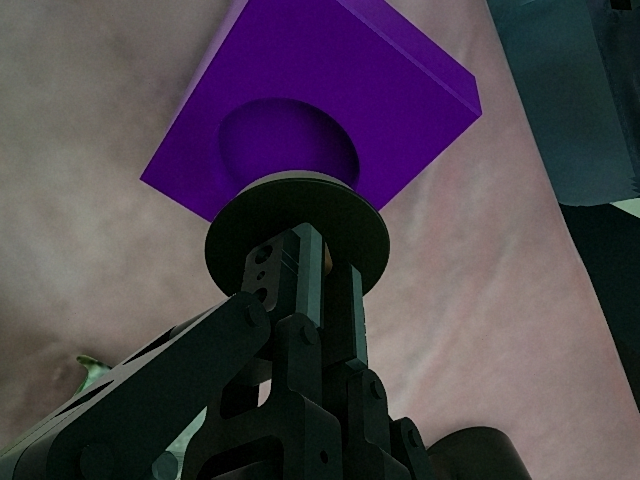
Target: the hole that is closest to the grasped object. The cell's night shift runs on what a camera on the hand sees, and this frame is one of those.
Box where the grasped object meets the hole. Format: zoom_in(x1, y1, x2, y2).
zoom_in(60, 0, 450, 390)
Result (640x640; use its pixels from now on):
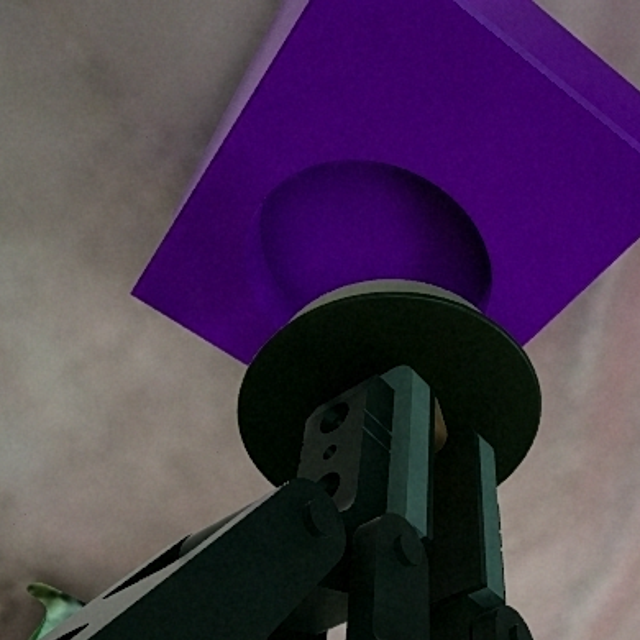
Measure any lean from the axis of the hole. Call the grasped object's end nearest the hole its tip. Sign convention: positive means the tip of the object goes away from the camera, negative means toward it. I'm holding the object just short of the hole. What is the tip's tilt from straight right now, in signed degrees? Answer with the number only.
3
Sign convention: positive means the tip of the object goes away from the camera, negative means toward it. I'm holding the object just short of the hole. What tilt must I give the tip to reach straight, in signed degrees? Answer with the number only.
-3
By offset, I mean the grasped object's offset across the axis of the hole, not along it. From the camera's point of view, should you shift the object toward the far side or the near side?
The far side
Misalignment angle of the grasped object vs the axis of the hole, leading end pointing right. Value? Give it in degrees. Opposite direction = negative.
-11
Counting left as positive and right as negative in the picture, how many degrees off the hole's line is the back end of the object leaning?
-11°
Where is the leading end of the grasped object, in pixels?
(388, 378)
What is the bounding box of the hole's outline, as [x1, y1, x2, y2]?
[244, 159, 491, 374]
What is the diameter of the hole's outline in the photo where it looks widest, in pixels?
252 px
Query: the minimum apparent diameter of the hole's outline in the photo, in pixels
208 px
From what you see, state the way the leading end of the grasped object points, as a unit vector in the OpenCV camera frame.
[-0.07, -0.64, 0.77]
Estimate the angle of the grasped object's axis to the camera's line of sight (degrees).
39 degrees
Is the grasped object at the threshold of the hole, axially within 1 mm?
No
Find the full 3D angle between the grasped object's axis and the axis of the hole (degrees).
11 degrees
